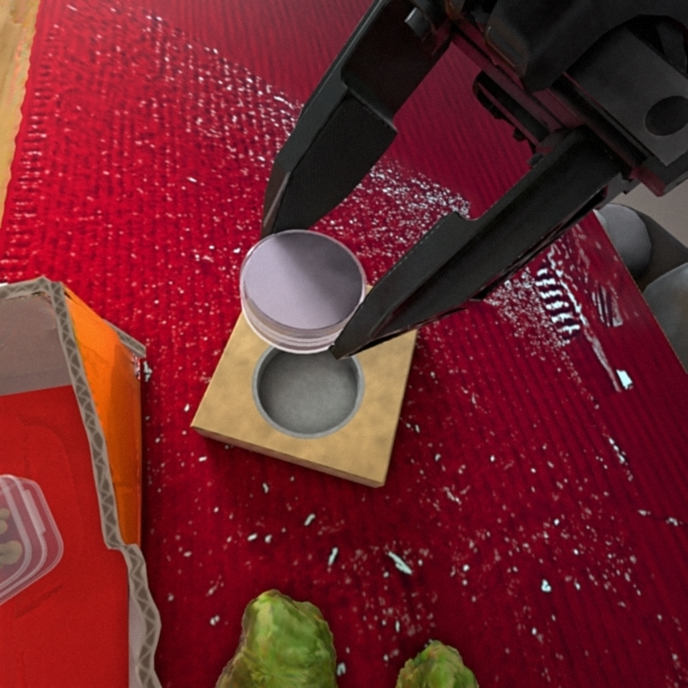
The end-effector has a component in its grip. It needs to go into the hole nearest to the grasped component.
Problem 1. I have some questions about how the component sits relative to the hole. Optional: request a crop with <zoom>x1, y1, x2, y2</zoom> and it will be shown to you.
<zoom>90, 220, 400, 530</zoom>
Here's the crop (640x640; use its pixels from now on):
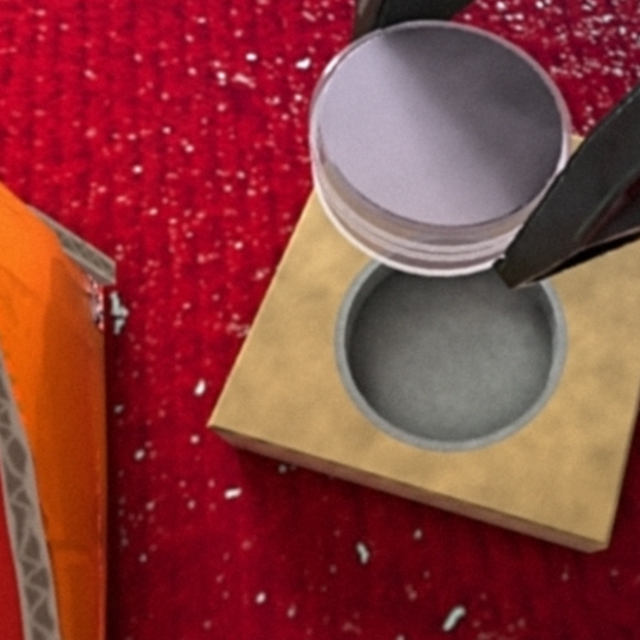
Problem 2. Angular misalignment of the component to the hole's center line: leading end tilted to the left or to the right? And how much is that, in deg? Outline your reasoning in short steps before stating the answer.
Leading end at [437, 168]
10 mm back along its center line: [443, 133]
If it were straight, that would be at [436, 135]
The difference has a component of 6.7 px to the right
At about 6.82 px/mm, that's 6.7 / 6.82 = 1.0 mm
Its tail end leans asin(1.0 / 10) = 6° that way, so its leading end points to the left
Answer: 6° left
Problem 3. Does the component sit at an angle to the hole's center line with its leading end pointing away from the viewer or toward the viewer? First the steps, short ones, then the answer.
If it were straight, the component would be seen about 30° from end-on
It's seen about 32° from end-on
Its tail end leans 32 - 30 = 2° away from the viewer, so its leading end points toward the viewer
Answer: toward
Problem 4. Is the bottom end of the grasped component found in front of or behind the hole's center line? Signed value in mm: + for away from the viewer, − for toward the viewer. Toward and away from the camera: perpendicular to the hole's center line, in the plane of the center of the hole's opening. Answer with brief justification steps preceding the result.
Leading end at [437, 168], hole at [452, 334]
Gap along the axis ≈ 36.1 mm
Pushed straight in, it lands at [439, 258]
Its miss has a component of 76.2 px away from the viewer
Scale that way ≈ 4.75 px/mm
Offset = 76.2 / 4.75 = 16.0 mm
Answer: 16.0
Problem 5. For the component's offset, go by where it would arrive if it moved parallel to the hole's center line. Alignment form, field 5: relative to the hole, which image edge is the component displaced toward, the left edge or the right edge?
Left edge
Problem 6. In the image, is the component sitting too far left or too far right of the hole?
Left
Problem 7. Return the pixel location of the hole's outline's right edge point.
[558, 333]
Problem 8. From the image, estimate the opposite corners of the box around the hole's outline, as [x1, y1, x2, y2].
[344, 237, 557, 441]
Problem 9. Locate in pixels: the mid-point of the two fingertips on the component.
[436, 164]
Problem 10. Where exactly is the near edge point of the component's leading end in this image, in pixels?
[437, 278]
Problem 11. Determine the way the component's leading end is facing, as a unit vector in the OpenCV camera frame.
[-0.19, 0.43, 0.88]
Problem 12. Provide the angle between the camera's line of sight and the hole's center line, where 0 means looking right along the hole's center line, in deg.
18
